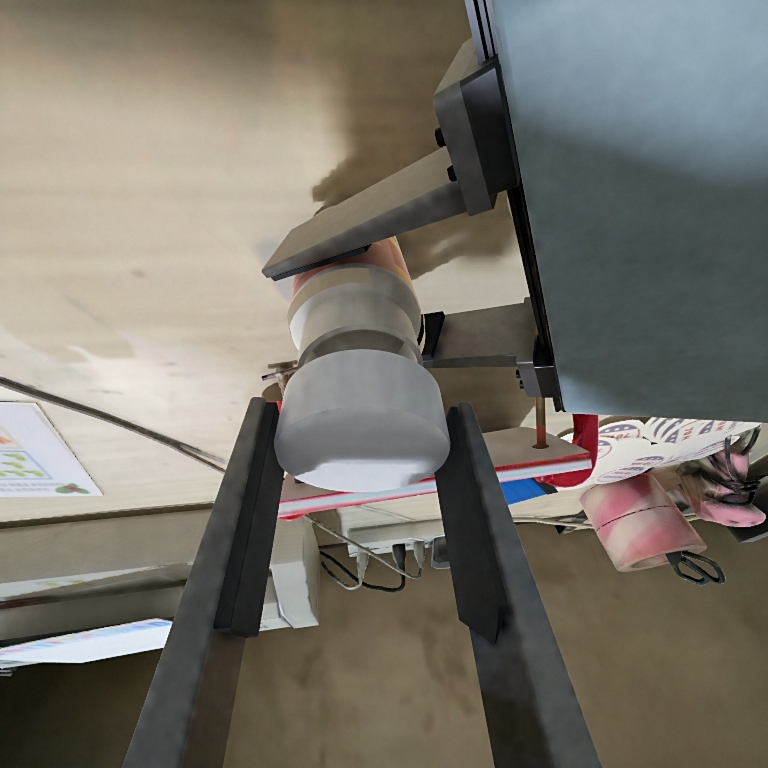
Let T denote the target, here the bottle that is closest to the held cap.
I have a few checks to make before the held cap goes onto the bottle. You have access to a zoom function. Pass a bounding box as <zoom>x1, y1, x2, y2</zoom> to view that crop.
<zoom>240, 210, 500, 470</zoom>
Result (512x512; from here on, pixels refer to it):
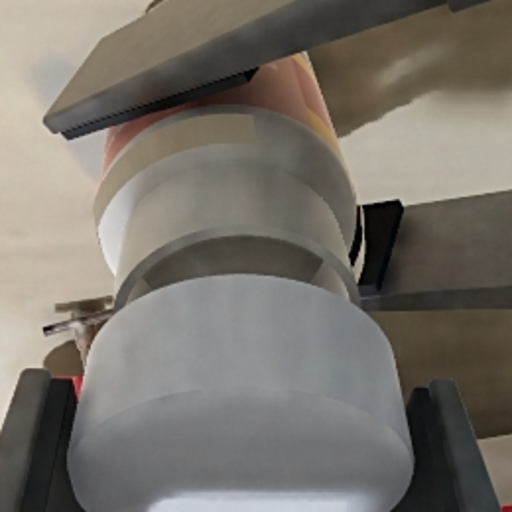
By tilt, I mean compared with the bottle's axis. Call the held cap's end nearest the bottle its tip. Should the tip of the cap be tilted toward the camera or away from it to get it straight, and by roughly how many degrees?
Away from the camera, 3°
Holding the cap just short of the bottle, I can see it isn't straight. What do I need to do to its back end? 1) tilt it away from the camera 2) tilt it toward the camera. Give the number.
2
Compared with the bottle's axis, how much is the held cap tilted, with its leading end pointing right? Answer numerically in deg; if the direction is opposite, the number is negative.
5
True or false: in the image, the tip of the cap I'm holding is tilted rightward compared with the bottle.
True
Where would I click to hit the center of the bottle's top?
[239, 327]
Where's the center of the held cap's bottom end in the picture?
[243, 386]
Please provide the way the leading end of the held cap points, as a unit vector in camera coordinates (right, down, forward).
[-0.04, -0.75, 0.66]
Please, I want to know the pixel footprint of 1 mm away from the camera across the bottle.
3.8
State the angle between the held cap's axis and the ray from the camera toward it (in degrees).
53 degrees
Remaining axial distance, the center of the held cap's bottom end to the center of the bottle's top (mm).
14 mm
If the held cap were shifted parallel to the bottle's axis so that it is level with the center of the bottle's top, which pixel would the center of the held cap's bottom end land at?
[237, 329]
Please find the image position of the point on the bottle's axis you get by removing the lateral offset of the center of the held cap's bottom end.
[246, 384]
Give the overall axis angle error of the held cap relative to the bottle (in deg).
6 degrees
